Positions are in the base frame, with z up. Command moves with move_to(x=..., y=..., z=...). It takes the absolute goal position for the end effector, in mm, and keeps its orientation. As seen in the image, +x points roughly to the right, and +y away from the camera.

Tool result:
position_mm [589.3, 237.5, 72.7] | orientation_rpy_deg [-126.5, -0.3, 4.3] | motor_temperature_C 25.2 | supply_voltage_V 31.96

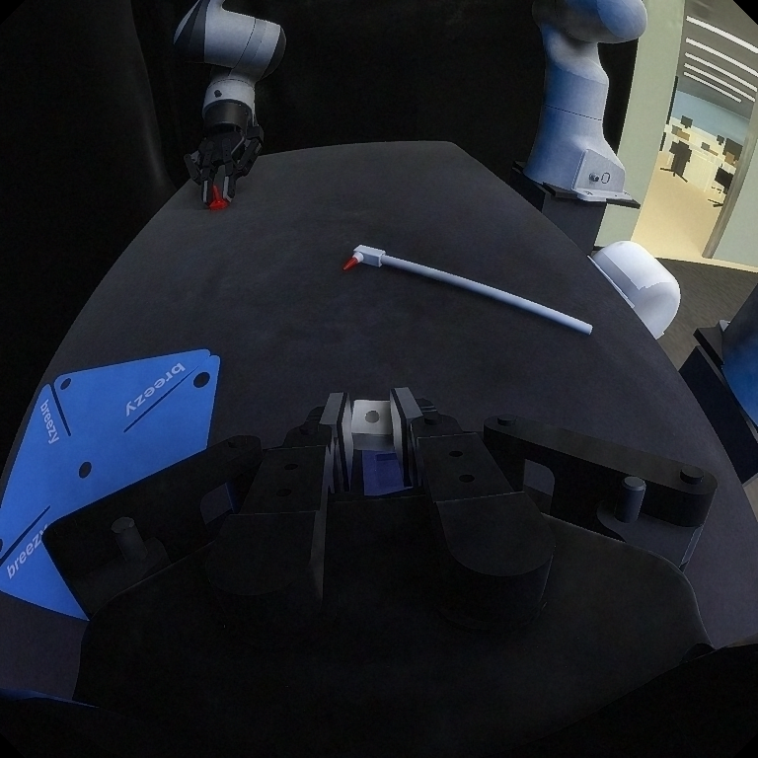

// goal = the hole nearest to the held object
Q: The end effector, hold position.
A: move_to(x=589.3, y=237.5, z=72.7)
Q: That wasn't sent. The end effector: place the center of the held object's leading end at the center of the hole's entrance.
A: move_to(x=597.6, y=234.3, z=45.3)
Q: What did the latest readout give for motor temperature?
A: 25.2 C
